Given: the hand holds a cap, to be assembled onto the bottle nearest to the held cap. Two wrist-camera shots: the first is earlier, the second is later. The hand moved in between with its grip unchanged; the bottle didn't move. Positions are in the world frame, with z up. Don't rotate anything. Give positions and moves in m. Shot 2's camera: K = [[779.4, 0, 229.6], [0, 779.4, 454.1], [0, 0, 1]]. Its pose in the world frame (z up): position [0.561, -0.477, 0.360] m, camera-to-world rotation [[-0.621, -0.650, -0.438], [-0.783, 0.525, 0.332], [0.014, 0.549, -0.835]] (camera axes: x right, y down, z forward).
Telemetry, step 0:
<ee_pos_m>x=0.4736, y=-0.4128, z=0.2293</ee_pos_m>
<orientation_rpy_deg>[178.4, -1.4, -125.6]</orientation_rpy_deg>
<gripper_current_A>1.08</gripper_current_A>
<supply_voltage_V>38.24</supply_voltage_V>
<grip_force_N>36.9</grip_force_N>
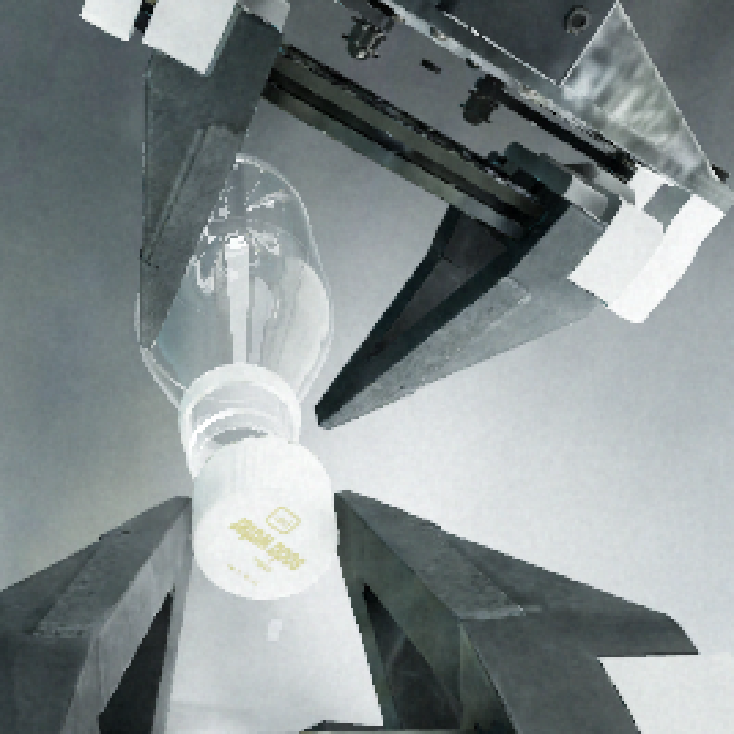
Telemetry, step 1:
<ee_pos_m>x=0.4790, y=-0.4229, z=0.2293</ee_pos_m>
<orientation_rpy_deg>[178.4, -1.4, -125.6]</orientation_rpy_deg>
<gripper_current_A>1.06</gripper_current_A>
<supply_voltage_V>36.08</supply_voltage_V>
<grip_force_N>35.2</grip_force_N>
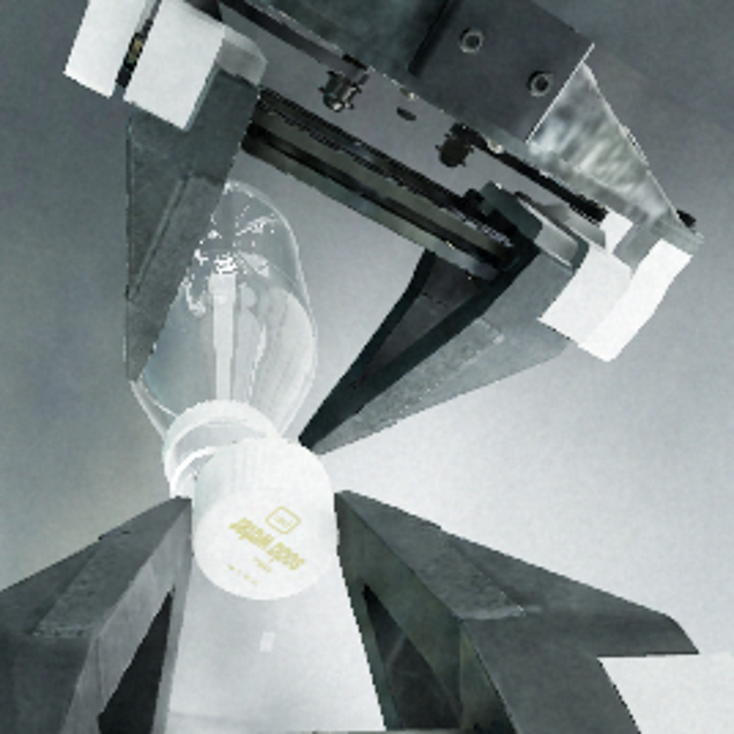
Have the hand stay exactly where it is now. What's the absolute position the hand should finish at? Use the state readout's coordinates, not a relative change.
x=0.4790, y=-0.4229, z=0.2293
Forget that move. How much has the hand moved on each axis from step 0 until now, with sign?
x=0.0054, y=-0.0101, z=0.0000
